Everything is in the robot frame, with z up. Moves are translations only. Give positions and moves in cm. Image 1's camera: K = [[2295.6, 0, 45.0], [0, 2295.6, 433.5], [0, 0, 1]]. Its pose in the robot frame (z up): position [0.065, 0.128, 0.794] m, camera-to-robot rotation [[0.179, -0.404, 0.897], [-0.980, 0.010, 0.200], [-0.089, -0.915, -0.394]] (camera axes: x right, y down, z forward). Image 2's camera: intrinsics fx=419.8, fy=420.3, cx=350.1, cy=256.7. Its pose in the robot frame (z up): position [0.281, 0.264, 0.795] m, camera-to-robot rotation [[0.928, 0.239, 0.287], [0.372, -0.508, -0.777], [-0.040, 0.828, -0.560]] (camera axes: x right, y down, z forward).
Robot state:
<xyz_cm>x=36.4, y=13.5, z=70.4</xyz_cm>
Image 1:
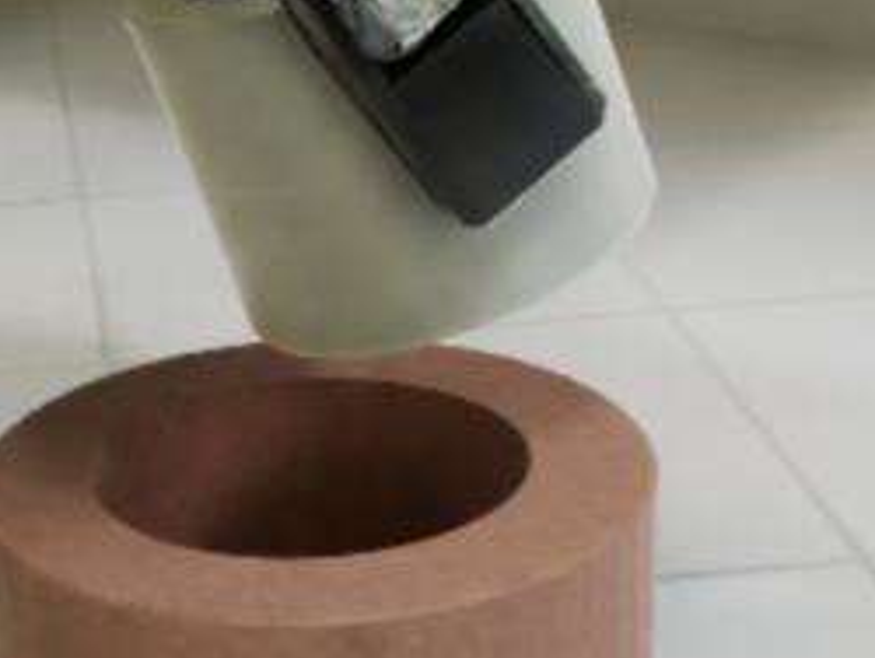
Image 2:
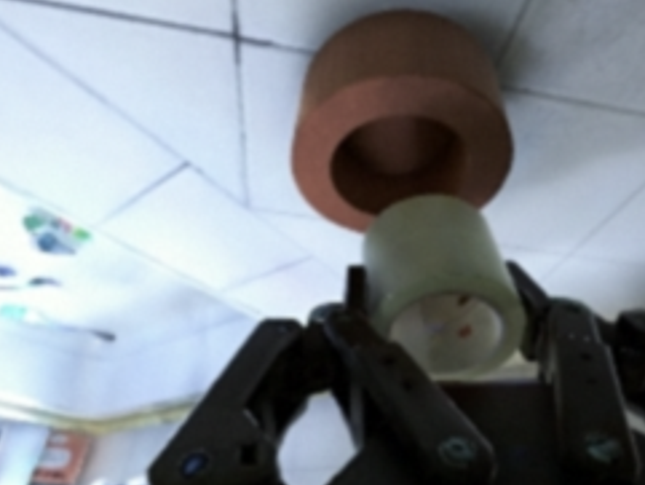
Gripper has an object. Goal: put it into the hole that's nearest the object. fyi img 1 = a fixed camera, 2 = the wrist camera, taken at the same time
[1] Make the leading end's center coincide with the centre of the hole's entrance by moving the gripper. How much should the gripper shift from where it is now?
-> x=-2.2, y=1.8, z=-2.1
